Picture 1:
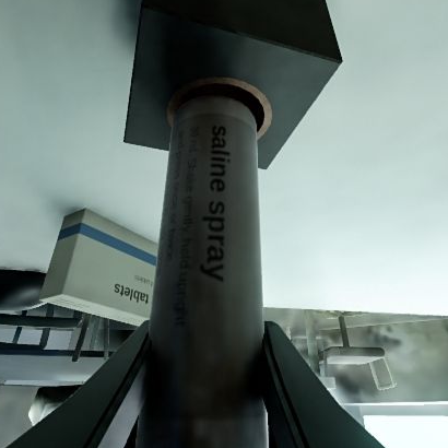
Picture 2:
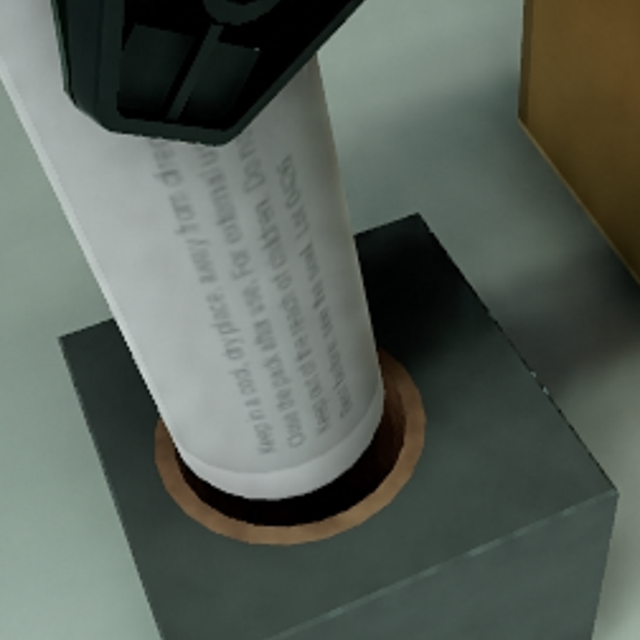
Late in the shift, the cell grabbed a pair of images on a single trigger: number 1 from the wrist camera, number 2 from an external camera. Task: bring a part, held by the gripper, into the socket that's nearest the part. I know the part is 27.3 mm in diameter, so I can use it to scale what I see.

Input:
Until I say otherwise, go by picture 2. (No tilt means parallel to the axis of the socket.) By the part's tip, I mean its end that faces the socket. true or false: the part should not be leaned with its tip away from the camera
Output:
true

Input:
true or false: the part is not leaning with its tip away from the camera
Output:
false
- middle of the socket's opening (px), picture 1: [219, 117]
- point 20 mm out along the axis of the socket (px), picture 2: [271, 323]
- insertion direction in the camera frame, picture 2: [0.05, 0.68, 0.74]
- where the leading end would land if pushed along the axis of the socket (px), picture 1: [214, 117]

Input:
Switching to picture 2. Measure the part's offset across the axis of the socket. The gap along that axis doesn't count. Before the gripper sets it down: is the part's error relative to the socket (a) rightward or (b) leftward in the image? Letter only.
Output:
b

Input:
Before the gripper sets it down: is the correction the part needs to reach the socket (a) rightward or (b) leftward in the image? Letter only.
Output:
a

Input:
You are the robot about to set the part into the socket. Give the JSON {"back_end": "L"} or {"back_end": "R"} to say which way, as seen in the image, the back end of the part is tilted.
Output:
{"back_end": "L"}

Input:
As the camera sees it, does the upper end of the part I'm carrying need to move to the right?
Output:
Yes
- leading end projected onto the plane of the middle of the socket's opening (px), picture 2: [282, 419]

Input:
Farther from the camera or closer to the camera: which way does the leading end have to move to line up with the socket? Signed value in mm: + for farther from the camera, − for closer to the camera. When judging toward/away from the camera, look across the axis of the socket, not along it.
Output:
-1.4
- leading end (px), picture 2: [281, 413]
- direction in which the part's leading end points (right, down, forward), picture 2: [0.11, 0.63, 0.77]
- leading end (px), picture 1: [214, 120]
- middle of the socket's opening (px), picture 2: [290, 426]
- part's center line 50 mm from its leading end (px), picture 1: [208, 273]

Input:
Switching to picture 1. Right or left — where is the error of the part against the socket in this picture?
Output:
Left
